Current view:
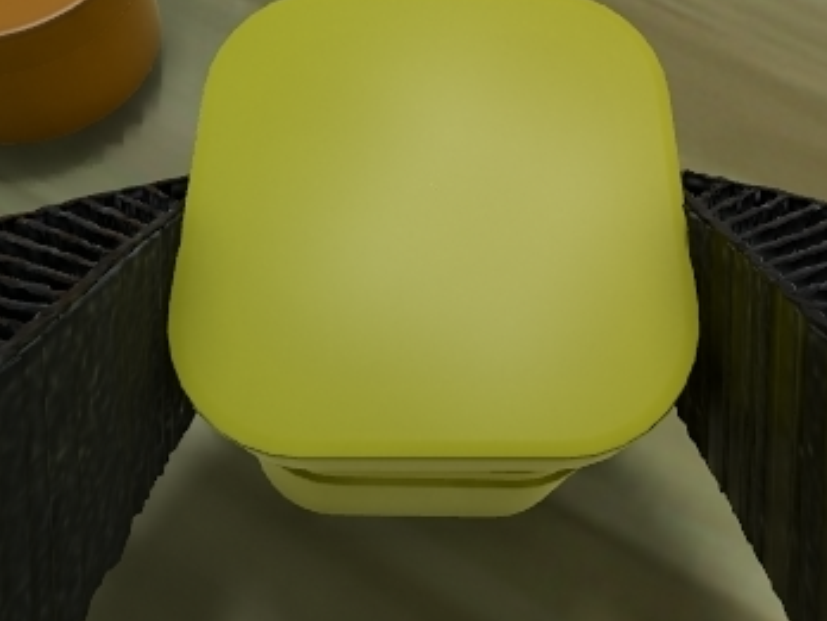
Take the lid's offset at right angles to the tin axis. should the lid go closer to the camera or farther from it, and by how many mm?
farther from the camera, 4.7 mm
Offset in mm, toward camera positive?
4.7 mm
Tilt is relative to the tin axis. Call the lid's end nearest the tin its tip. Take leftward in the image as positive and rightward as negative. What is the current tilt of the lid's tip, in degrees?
-5°
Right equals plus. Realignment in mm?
1.5 mm
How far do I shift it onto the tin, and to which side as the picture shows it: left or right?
1.5 mm to the right
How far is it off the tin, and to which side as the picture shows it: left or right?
1.5 mm to the left
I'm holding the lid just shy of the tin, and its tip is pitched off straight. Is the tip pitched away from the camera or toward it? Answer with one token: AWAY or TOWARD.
AWAY
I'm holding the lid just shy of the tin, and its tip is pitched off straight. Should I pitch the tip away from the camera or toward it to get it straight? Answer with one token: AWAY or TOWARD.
TOWARD
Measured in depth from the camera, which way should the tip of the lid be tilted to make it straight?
Toward the camera
